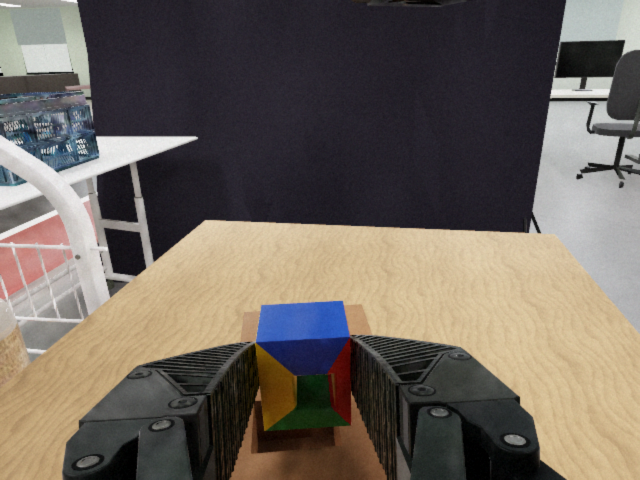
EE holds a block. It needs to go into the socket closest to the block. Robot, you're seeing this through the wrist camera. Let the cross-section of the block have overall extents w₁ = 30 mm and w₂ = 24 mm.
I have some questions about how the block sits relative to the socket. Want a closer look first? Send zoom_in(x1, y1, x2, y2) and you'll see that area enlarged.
zoom_in(240, 240, 460, 460)
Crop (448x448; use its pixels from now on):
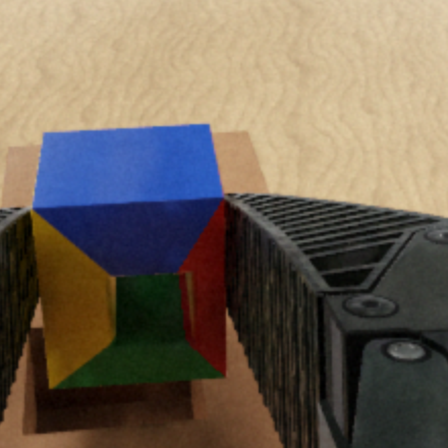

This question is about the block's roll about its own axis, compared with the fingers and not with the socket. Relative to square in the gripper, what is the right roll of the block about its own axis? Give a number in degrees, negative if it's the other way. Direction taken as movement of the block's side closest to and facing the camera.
0

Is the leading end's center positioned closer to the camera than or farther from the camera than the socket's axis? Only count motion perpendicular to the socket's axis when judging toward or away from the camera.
Closer

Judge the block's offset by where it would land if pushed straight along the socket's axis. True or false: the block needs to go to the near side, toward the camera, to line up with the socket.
False

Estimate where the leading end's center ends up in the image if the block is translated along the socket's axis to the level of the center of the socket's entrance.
(138, 372)

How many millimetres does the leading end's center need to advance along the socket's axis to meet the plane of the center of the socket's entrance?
8.7 mm

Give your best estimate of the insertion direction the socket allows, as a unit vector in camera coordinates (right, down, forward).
[0.02, 0.93, 0.37]

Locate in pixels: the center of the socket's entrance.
(112, 370)

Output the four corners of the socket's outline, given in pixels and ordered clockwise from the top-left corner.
(28, 328), (190, 314), (208, 418), (22, 435)

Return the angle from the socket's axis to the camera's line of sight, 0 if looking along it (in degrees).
46°

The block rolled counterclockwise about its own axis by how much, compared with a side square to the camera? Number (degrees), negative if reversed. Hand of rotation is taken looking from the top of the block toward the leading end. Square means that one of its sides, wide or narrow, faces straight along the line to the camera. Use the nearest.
-1

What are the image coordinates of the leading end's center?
(137, 335)

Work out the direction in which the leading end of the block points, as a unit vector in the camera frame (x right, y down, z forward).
[0.04, 0.93, 0.36]

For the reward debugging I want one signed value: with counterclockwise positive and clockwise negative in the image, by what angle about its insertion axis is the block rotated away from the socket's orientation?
-3°

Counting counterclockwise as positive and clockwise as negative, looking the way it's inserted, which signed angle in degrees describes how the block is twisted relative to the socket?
-3°
